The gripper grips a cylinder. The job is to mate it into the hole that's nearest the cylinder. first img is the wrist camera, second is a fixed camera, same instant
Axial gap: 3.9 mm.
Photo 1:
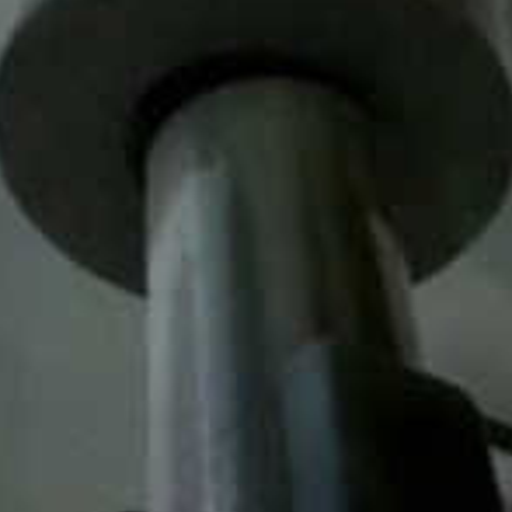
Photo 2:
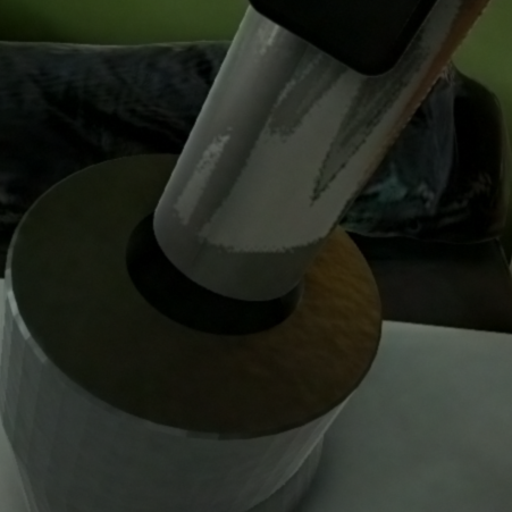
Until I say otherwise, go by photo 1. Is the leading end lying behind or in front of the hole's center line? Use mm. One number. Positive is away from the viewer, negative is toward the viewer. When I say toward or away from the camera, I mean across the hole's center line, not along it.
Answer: -2
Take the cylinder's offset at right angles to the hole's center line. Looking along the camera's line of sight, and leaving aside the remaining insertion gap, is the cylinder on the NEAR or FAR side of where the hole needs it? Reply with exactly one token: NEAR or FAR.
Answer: NEAR
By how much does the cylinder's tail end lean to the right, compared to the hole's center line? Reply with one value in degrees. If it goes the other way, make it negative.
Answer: +7
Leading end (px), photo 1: (265, 164)
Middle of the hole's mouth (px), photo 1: (255, 152)
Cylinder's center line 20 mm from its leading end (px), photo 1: (278, 275)
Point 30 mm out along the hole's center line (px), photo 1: (241, 321)
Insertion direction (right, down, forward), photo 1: [0.00, -0.65, 0.76]
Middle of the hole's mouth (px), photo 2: (221, 260)
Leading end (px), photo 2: (231, 241)
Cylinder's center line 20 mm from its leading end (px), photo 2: (274, 166)
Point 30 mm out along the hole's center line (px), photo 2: (267, 142)
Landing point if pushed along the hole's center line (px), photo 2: (226, 254)
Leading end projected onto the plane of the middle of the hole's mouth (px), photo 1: (267, 144)
